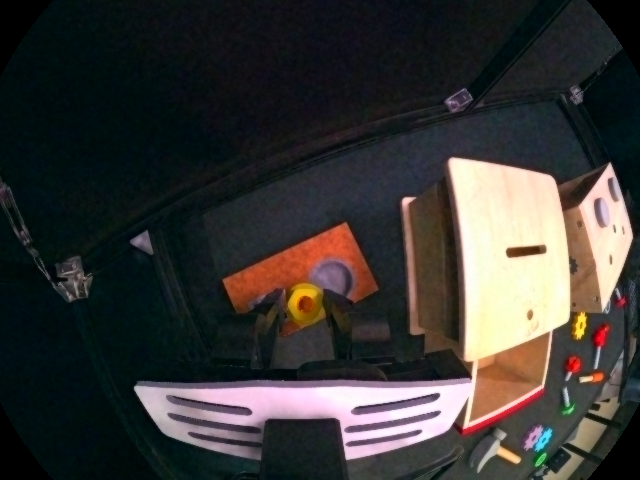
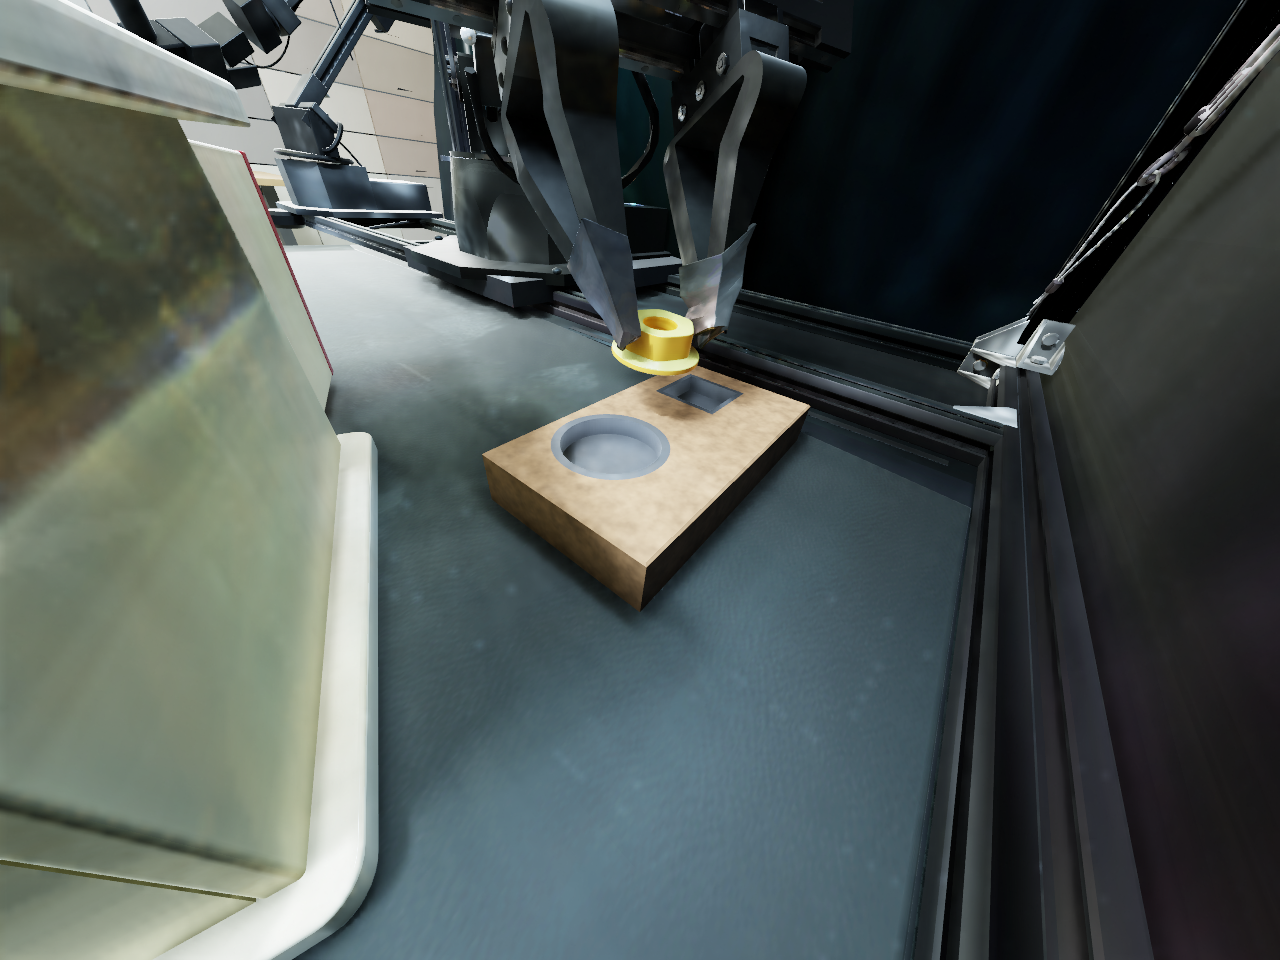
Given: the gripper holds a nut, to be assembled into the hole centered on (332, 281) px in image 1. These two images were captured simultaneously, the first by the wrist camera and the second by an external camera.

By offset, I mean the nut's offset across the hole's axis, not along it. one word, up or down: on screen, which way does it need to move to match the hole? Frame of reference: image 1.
up

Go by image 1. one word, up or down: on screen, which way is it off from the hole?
down

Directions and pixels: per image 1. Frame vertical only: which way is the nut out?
Toward the bottom

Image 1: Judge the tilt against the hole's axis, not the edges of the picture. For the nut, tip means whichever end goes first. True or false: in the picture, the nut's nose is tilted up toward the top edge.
False

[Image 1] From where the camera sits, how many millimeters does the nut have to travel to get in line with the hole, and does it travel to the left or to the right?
25.3 mm, to the right

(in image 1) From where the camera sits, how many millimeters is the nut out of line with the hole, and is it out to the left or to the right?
25.3 mm, to the left
